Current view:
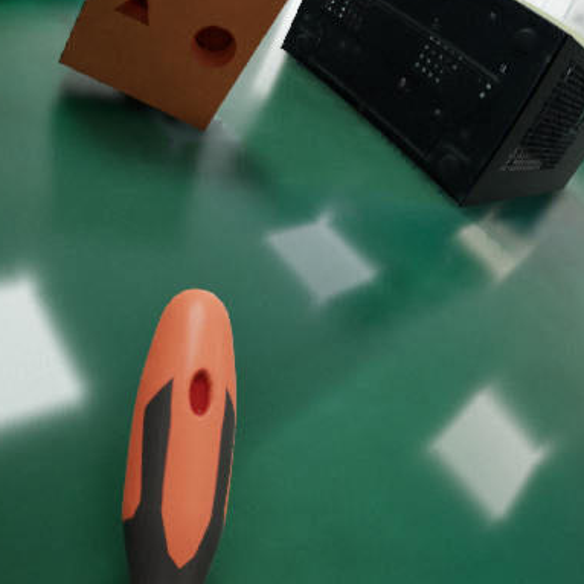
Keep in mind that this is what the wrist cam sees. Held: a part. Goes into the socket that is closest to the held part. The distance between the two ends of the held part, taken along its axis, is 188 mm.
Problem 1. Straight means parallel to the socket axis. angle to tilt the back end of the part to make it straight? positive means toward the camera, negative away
+17°
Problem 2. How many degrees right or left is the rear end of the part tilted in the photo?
4° left.
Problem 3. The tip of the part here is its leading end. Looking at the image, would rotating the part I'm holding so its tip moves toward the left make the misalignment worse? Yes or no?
No
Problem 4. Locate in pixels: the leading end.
[198, 292]
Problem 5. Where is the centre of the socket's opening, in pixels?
[213, 47]
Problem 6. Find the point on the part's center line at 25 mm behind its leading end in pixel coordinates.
[189, 381]
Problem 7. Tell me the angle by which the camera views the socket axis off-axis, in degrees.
19
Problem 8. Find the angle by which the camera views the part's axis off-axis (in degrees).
63
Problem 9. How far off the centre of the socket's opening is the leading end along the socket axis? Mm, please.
Can't tell exactly from this far: about 183 to 215 mm. A closer look would settle it.
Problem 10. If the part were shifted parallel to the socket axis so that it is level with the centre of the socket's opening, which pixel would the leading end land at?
[209, 46]
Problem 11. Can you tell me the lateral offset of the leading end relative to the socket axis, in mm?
2.5
